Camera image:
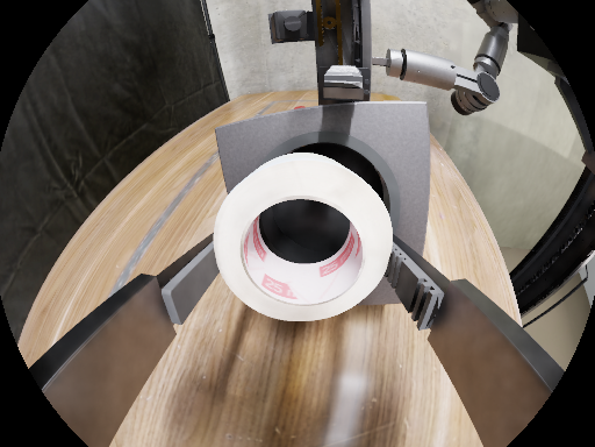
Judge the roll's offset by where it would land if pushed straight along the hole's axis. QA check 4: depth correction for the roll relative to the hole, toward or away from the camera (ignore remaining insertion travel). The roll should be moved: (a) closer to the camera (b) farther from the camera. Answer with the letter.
a
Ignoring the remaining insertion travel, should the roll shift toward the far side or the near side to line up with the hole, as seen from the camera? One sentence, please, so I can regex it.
It should shift toward the near side.
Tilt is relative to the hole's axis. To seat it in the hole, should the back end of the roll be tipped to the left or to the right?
left
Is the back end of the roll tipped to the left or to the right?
right
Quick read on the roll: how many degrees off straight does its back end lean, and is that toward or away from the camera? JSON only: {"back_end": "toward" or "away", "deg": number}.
{"back_end": "toward", "deg": 3}
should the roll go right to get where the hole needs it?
yes
